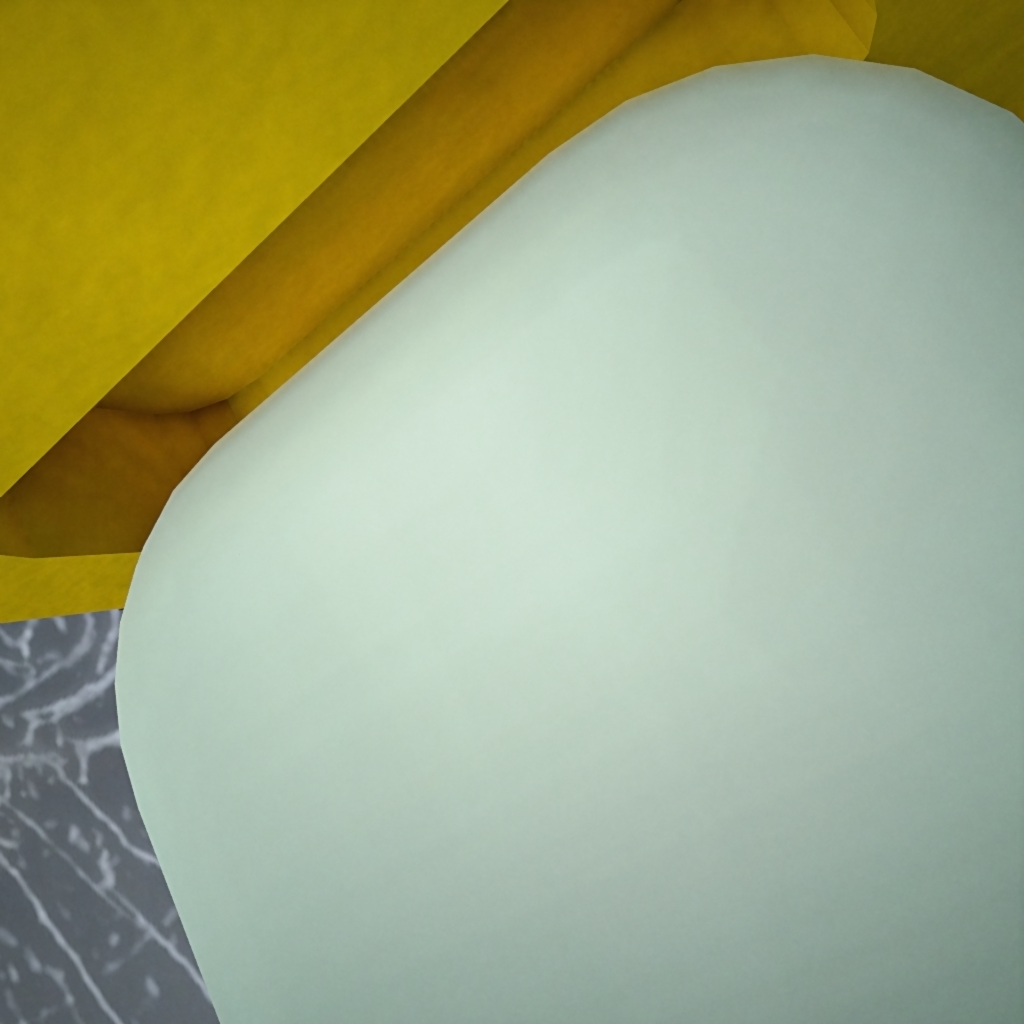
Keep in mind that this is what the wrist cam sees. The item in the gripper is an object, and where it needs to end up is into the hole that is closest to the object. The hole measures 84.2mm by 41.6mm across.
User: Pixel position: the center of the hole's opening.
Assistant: (423, 307)

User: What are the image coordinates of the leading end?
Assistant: (463, 336)

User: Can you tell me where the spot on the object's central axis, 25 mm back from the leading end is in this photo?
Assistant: (595, 575)

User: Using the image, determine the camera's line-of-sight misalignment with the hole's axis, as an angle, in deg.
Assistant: 63

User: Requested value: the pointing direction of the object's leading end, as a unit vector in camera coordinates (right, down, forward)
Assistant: [-0.46, -0.85, 0.25]

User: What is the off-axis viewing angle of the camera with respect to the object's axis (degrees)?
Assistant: 64

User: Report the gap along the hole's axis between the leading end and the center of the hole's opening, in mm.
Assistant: 2

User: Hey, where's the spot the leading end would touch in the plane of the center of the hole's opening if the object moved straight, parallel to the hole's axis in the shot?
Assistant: (451, 316)

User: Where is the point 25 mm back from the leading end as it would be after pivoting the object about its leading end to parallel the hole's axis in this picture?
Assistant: (598, 575)

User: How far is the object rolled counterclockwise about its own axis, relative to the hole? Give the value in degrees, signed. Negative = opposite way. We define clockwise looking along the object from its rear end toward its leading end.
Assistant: 0

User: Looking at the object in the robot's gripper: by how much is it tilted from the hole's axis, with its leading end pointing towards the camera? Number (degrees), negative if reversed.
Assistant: -1

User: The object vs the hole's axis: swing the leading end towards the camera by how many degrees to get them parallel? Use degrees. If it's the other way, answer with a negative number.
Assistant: 1

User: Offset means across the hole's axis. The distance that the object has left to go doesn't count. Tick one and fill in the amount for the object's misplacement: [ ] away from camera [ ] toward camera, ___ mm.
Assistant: Away from camera, 4 mm

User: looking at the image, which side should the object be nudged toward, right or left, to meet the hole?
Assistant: left

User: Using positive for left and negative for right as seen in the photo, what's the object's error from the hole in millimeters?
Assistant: -2 mm

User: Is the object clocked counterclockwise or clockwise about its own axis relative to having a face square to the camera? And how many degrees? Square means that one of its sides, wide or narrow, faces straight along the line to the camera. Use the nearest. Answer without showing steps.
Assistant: 21° counterclockwise
